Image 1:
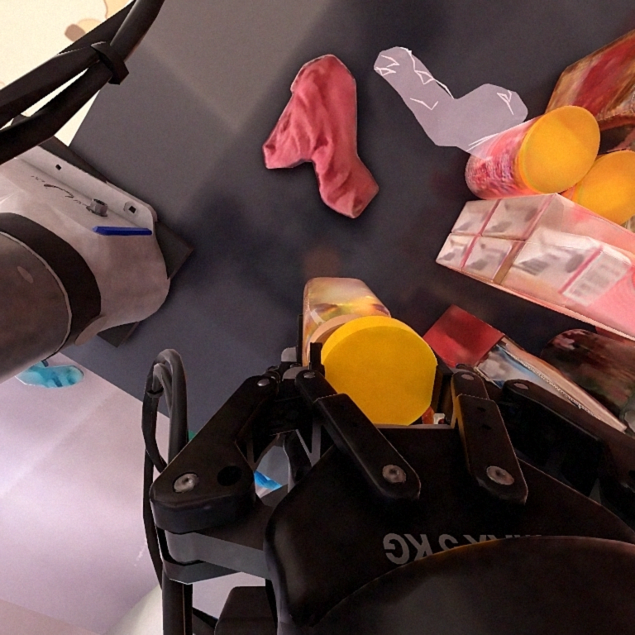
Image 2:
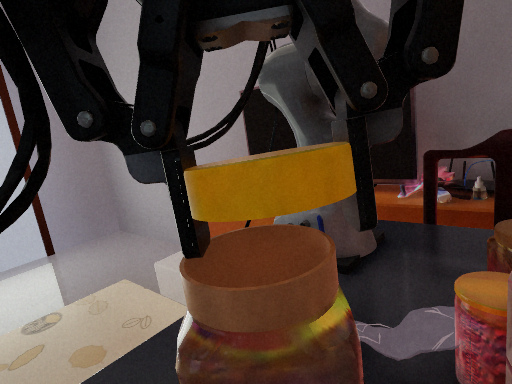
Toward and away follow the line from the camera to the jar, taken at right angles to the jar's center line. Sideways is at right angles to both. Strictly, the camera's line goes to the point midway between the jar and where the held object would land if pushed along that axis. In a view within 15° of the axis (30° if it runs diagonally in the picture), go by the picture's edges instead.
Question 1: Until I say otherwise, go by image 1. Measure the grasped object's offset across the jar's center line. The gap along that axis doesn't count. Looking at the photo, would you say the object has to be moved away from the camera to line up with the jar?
Yes

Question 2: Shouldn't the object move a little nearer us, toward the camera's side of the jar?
No

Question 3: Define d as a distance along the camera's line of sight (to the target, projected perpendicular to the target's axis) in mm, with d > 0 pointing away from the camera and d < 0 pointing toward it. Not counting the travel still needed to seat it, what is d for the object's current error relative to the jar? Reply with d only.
-2.8

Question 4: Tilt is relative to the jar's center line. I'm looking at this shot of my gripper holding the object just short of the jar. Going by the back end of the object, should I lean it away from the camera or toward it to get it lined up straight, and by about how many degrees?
Away from the camera, 4°

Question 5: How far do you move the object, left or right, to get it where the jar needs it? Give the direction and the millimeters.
9.7 mm left
